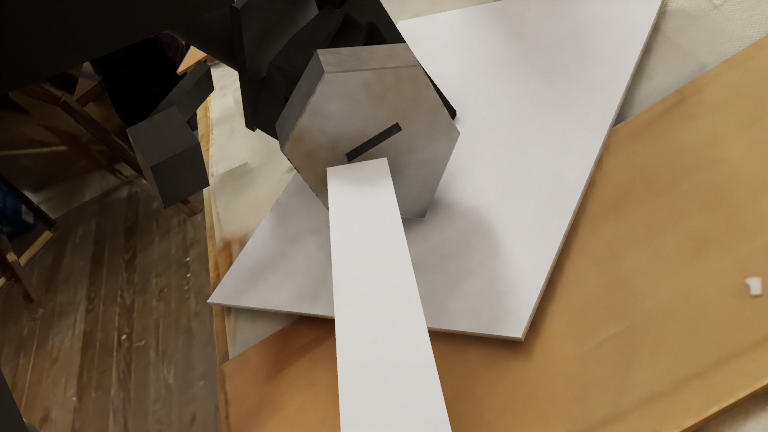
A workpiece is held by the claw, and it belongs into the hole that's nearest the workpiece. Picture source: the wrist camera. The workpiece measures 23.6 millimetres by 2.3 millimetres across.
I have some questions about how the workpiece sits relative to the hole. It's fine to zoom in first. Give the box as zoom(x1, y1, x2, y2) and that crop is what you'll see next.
zoom(240, 70, 520, 350)
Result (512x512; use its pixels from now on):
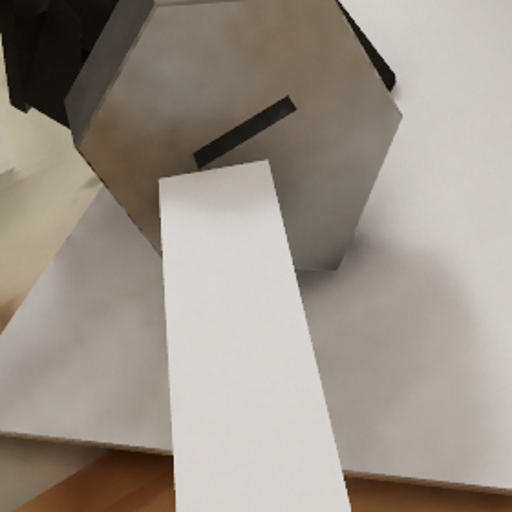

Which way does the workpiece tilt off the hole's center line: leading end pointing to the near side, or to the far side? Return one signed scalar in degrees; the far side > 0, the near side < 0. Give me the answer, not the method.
11

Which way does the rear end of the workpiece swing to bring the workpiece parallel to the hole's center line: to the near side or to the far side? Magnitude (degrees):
far side, 11 deg

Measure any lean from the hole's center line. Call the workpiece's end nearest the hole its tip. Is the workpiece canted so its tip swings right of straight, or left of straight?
Right

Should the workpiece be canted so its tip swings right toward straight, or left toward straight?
Left

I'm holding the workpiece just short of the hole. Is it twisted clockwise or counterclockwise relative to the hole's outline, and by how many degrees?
Clockwise, 22 degrees.

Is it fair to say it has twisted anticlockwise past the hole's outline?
No

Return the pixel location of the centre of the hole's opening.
(242, 132)

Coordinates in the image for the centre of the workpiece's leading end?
(214, 174)

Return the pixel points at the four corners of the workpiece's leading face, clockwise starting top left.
(158, 178), (268, 159), (269, 169), (160, 188)

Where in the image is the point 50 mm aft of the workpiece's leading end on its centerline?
(229, 278)

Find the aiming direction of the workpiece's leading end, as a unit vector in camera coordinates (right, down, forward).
[-0.09, -0.44, 0.90]

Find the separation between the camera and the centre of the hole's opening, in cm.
32.2 cm

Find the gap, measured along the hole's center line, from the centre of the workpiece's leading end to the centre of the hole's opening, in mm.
13.1 mm

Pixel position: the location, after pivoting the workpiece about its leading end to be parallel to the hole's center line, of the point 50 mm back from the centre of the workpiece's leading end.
(264, 311)

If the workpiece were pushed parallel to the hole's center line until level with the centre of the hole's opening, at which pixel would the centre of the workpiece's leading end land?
(203, 144)
